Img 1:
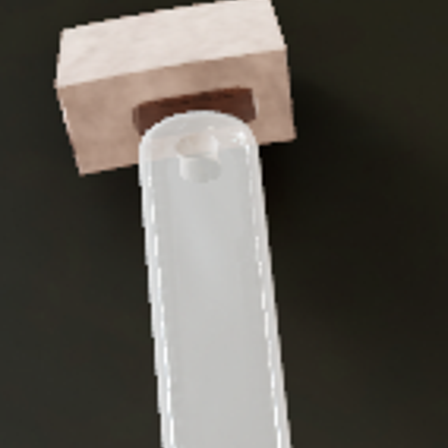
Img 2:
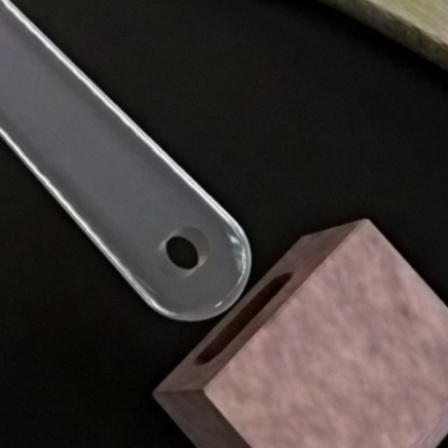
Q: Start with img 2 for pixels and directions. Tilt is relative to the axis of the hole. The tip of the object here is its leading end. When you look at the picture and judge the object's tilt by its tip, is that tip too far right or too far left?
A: The tip is too far right.
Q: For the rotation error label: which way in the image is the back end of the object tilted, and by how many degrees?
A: Left, 3°
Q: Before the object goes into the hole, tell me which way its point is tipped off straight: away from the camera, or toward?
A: Toward
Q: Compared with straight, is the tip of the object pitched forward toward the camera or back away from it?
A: The tip is pitched forward toward the camera.
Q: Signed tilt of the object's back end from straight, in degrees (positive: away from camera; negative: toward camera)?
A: +10°
